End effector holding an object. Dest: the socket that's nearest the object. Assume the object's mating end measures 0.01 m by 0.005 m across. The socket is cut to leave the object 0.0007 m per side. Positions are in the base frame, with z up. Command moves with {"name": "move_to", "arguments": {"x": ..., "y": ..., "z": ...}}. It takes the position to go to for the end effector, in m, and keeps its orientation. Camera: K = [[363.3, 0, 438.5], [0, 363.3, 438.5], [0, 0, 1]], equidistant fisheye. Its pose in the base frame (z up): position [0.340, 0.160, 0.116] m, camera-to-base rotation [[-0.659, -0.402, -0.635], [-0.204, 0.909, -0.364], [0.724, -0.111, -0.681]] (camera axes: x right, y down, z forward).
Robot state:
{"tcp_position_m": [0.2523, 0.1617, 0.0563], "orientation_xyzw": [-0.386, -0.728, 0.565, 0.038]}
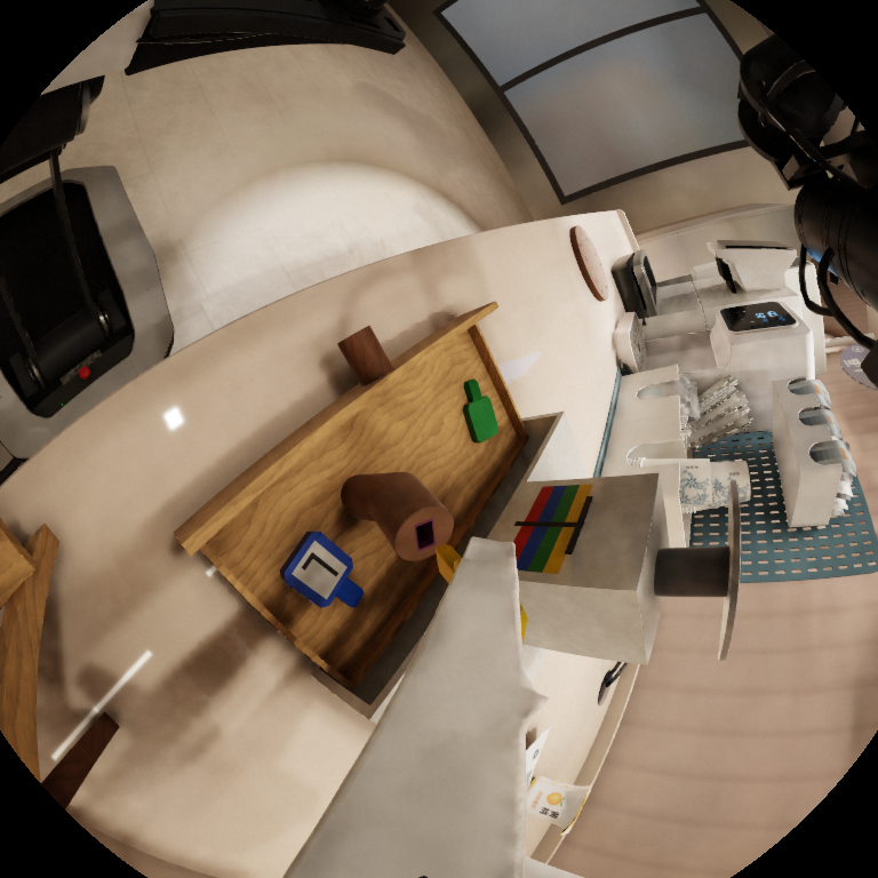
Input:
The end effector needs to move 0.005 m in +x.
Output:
{"name": "move_to", "arguments": {"x": 0.2573, "y": 0.1617, "z": 0.0563}}

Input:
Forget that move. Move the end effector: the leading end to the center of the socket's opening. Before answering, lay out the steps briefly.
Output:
Now at [0.2523, 0.1617, 0.0563]
Move by [-0.0062, -0.0063, -0.0148]
x: 0.2523 - 0.0062 = 0.2461
y: 0.1617 - 0.0063 = 0.1554
z: 0.0563 - 0.0148 = 0.0415
So: {"name": "move_to", "arguments": {"x": 0.2461, "y": 0.1554, "z": 0.0415}}
